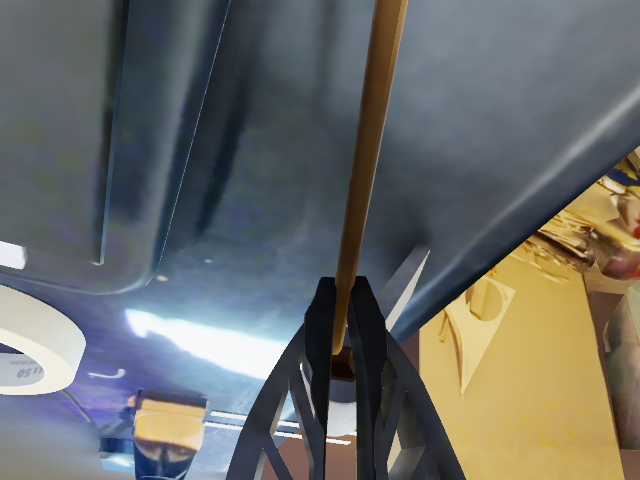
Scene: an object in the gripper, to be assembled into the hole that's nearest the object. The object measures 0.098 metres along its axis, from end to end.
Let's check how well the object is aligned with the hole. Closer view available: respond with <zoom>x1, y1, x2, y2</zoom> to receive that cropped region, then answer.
<zoom>260, 270, 410, 420</zoom>
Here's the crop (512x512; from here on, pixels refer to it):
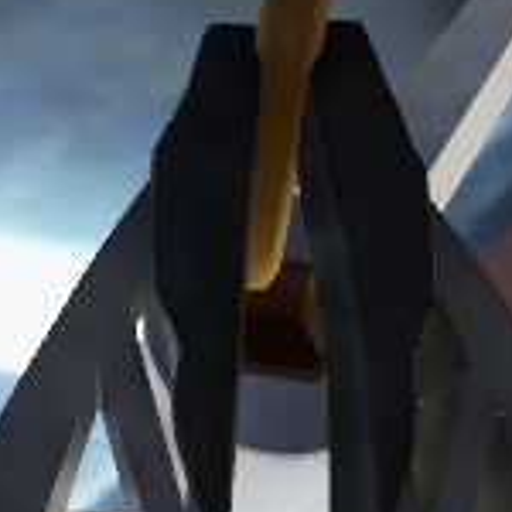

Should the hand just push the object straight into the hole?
Not yet. Tilt the object's rear end 6.9° towards the camera, pivoting on its leading end. Shift the object 3.4 mm right. Then guide it straight in.
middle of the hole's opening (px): (281, 316)
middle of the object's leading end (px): (251, 267)
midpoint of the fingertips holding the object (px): (277, 90)
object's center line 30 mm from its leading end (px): (288, 49)
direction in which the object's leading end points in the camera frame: [-0.07, 0.69, 0.72]
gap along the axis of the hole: 8.0 mm
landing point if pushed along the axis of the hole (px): (245, 304)
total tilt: 7.0°
